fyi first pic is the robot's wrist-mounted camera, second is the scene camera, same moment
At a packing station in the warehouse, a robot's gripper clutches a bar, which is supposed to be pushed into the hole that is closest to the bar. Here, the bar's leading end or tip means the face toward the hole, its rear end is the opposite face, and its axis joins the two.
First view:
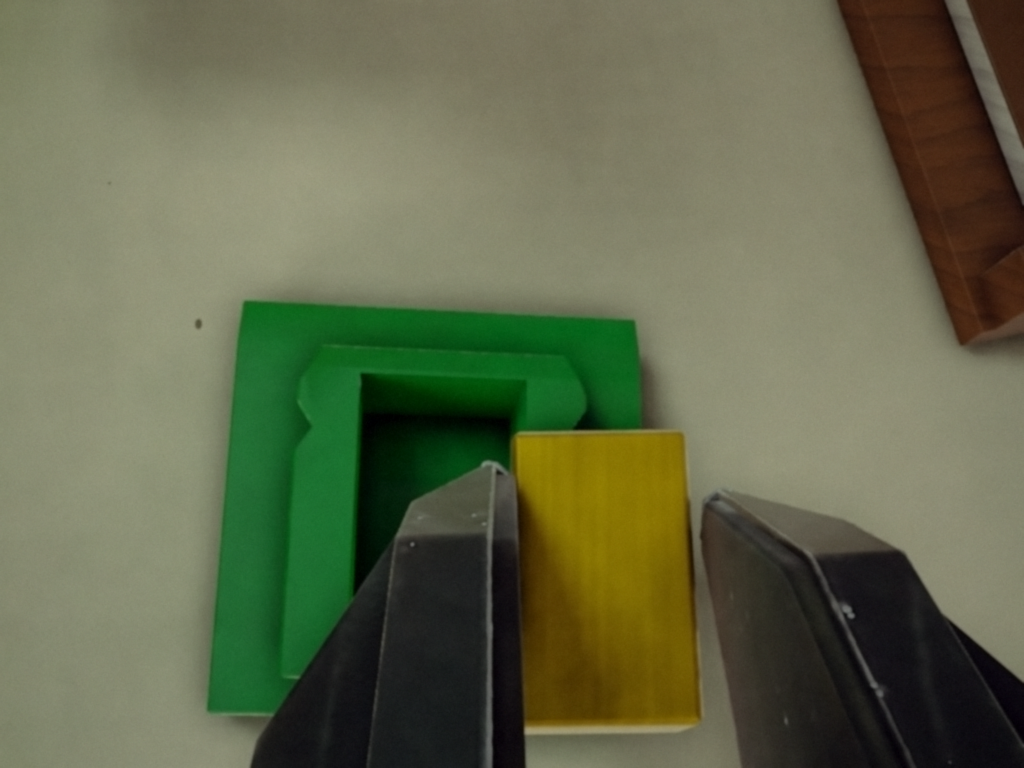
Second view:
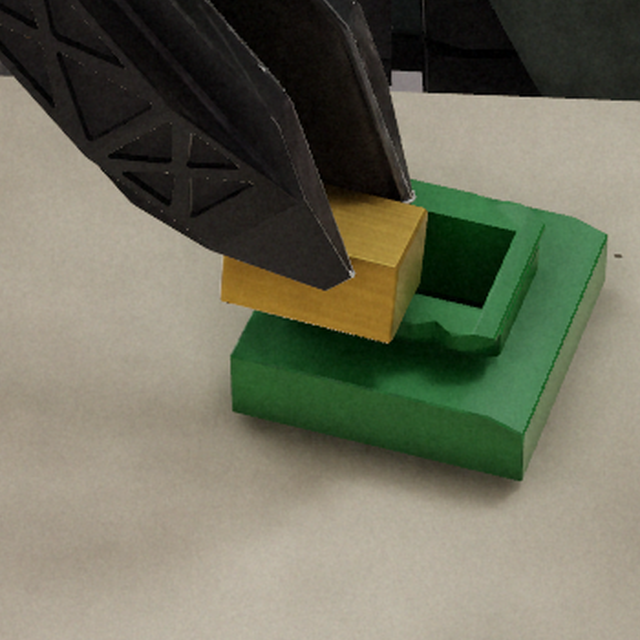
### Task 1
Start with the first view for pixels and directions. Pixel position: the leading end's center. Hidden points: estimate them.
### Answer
(595,596)
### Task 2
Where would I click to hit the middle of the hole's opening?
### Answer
(440,506)
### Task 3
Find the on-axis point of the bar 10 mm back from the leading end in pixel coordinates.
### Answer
(601,579)
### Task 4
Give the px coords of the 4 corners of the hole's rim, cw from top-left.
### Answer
(359,371), (528,378), (525,647), (344,643)
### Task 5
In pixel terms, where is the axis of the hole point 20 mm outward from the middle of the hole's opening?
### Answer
(451,464)
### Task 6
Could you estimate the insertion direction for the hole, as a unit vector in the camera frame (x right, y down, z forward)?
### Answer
[-0.11, 0.27, 0.96]
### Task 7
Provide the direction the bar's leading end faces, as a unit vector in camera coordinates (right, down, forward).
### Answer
[0.01, 0.32, 0.95]
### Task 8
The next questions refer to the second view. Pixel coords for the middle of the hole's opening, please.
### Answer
(410,249)
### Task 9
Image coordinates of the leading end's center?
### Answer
(320,293)
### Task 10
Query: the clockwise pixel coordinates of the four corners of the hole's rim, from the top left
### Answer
(341,190), (517,231), (482,309), (302,267)
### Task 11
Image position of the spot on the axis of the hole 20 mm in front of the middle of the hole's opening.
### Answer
(412,148)
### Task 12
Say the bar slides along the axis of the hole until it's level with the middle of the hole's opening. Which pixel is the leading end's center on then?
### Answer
(320,305)
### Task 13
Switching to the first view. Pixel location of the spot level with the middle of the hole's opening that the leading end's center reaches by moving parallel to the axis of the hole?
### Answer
(591,598)
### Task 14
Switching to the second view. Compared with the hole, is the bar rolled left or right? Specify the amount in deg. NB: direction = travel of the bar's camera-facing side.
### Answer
right, 1 degree
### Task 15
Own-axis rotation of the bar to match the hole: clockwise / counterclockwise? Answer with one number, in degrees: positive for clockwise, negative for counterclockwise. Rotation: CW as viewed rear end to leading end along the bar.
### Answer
1
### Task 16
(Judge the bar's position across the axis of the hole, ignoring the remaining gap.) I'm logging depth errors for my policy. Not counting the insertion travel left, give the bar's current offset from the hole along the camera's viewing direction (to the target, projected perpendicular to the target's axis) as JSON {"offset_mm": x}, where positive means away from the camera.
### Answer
{"offset_mm": -11.9}
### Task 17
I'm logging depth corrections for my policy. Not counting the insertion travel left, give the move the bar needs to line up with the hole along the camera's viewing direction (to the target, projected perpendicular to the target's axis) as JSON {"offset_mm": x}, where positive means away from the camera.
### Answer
{"offset_mm": 11.9}
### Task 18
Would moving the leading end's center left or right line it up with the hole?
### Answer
right
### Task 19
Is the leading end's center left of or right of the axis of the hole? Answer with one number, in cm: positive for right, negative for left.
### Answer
-1.33
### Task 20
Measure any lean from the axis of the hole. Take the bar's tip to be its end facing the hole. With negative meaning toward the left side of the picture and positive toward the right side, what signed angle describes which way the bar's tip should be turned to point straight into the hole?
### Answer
+4°
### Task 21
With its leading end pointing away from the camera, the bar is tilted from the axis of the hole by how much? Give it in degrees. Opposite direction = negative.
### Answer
-6
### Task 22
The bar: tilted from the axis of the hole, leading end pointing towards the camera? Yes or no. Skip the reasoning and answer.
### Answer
yes
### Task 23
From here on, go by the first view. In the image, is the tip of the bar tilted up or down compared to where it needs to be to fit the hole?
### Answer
down
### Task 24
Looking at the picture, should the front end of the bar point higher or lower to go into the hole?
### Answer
higher
